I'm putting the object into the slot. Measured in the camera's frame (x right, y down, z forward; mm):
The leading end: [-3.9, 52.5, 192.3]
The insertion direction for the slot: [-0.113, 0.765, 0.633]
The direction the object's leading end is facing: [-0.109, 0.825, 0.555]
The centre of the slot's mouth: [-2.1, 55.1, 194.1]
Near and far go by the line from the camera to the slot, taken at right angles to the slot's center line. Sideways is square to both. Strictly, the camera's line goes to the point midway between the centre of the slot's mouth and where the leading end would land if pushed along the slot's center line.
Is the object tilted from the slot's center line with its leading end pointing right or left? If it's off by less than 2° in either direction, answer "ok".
ok
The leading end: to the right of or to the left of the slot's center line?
Left
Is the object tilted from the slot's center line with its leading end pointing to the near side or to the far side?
Near side
